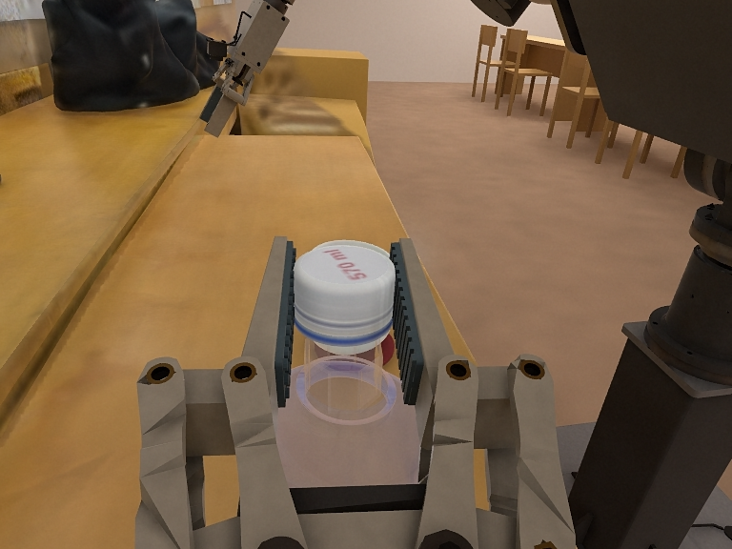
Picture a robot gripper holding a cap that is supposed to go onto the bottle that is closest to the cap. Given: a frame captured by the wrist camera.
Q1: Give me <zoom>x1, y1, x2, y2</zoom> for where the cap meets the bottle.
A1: <zoom>280, 200, 460, 380</zoom>
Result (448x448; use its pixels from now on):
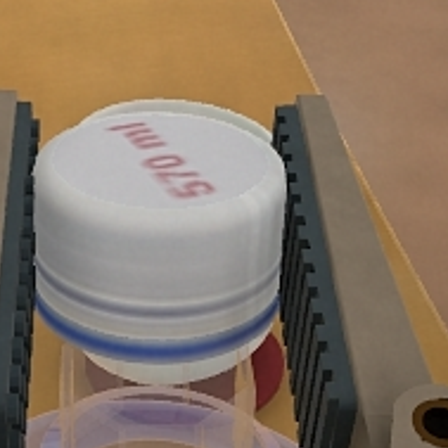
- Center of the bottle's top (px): (155,367)
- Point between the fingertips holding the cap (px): (156,157)
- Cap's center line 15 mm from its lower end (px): (159,197)
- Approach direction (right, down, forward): [-0.03, 0.87, 0.49]
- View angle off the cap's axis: 57.8°
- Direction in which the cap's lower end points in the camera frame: [-0.04, 0.89, 0.45]
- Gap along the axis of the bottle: 9 mm
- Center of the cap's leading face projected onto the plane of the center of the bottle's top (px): (156,345)
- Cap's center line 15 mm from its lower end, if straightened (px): (158,200)
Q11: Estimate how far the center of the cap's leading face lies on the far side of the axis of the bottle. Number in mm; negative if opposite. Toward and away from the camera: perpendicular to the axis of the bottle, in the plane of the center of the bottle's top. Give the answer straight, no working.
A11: 5
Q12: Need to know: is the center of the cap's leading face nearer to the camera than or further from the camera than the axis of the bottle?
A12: Further
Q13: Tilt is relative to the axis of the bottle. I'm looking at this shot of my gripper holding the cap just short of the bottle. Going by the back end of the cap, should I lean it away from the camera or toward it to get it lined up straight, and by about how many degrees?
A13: Toward the camera, 2.6°
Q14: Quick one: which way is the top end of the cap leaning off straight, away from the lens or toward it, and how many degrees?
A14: Away from the lens, 2.6°
